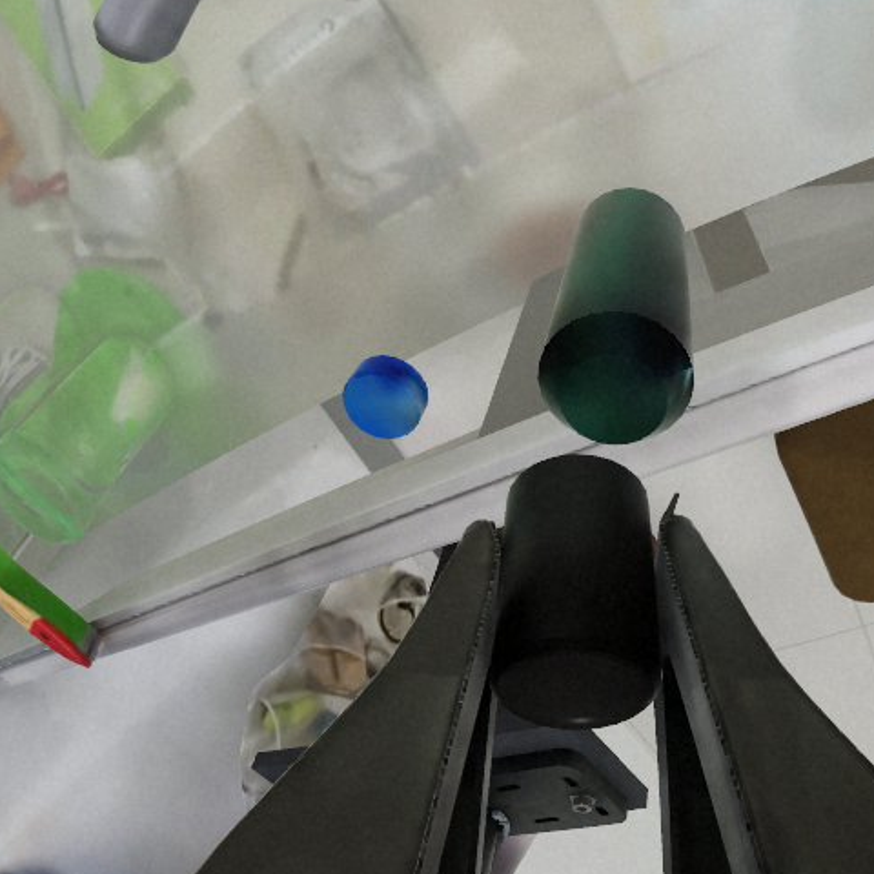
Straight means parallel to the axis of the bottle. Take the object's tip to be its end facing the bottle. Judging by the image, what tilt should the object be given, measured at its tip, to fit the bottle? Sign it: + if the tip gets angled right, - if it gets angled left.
6°
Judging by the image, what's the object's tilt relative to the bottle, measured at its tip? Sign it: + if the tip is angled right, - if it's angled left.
-6°
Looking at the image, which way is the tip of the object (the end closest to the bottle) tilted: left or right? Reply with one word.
left
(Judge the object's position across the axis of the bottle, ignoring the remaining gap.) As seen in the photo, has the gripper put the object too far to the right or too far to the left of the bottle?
It has put it too far to the left.
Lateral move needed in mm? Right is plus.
3.4 mm
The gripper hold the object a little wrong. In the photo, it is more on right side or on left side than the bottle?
Left side
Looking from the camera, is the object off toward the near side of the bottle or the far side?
Far side
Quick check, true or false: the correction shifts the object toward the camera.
True
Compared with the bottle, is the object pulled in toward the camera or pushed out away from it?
Pushed out
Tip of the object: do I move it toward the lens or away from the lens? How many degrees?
Away from the lens, 3°
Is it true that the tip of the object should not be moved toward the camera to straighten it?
Yes
